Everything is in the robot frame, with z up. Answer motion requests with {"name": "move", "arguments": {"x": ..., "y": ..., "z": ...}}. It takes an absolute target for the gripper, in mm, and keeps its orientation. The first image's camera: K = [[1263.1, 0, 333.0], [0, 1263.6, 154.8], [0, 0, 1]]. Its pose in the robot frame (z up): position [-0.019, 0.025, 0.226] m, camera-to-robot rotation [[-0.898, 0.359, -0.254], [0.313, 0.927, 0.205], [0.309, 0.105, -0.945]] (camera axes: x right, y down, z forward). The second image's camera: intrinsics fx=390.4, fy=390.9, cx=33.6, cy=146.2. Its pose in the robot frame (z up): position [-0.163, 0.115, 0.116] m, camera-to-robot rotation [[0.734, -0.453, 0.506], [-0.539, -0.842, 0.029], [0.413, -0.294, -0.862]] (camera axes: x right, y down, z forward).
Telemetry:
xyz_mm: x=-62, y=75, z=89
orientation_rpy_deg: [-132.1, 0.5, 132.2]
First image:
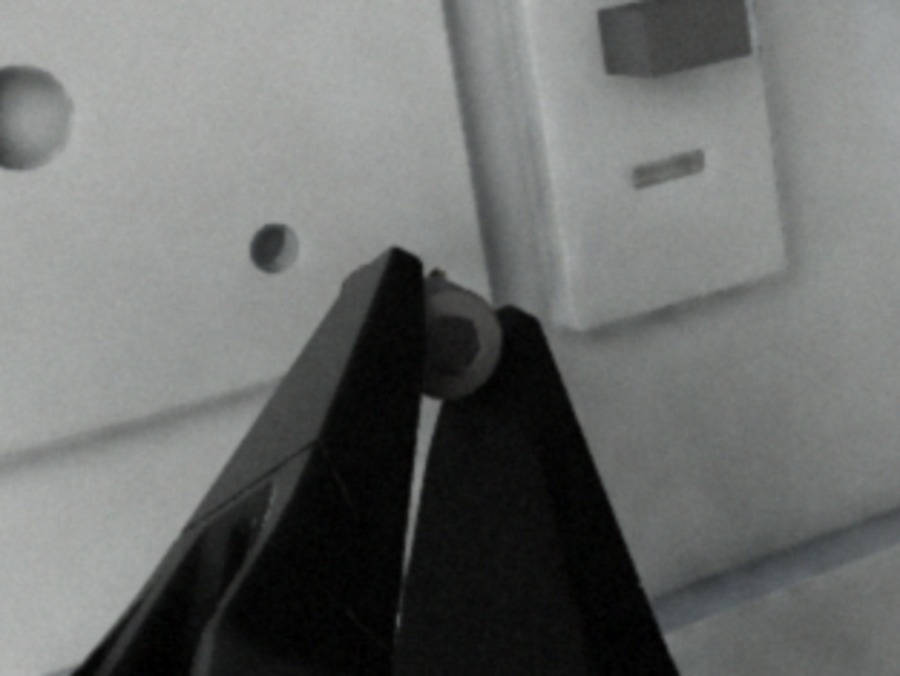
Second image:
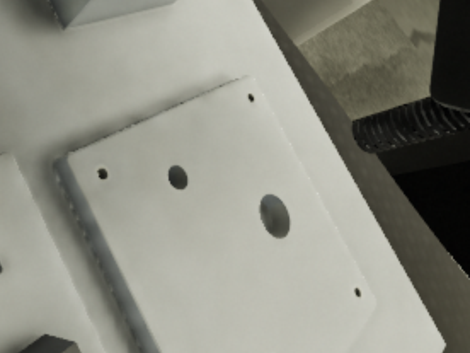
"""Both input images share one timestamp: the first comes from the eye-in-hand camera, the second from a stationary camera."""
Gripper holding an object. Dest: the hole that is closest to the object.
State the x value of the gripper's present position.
-62 mm

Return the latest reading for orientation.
[-132.1, 0.5, 132.2]
